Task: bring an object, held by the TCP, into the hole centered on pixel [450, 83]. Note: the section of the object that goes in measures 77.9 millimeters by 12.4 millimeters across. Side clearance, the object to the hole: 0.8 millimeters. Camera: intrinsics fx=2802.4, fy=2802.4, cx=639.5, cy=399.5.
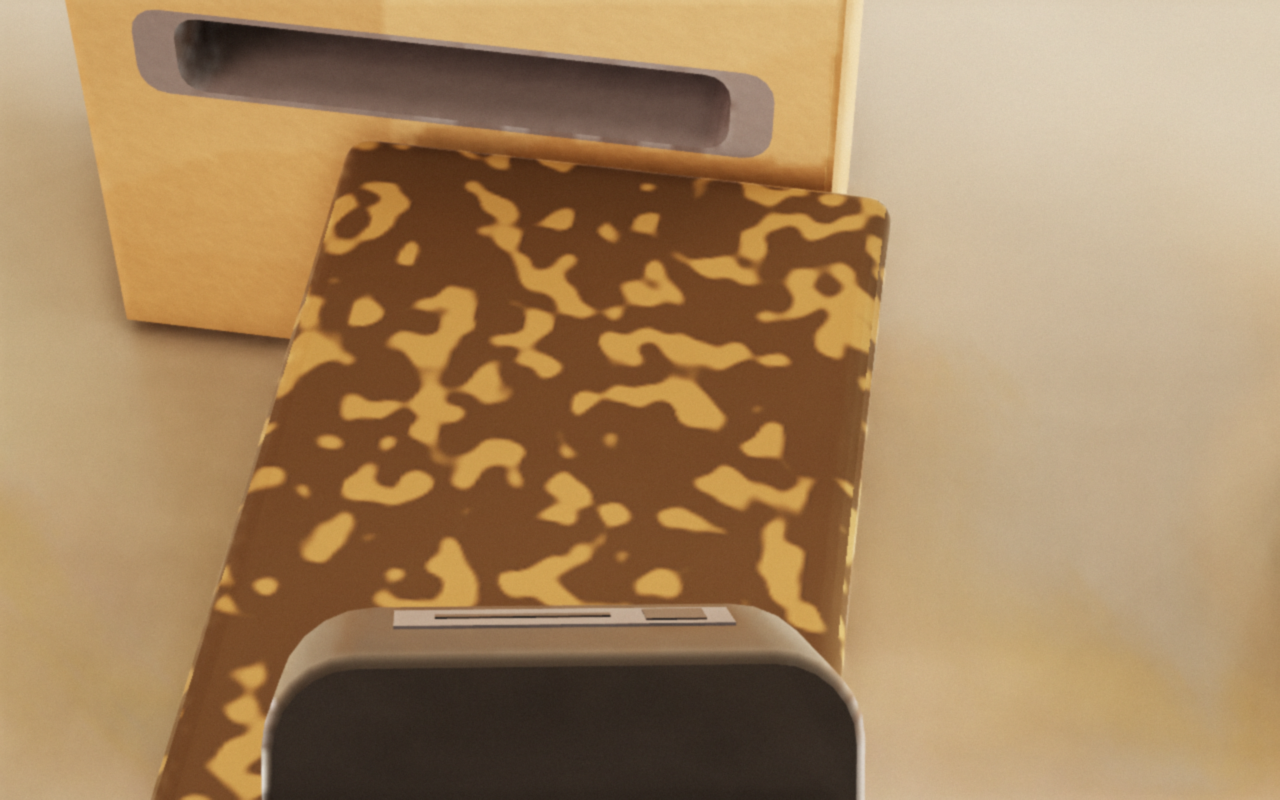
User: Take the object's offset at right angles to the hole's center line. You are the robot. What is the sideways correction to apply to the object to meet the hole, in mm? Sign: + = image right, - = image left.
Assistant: -26.8 mm
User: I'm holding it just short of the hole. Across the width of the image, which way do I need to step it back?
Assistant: To the left.
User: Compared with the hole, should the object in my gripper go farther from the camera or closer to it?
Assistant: It should go closer to the camera.
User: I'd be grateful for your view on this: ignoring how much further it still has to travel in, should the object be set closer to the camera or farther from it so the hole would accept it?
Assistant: closer
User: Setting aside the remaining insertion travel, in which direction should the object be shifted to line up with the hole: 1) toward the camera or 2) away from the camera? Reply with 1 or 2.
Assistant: 1
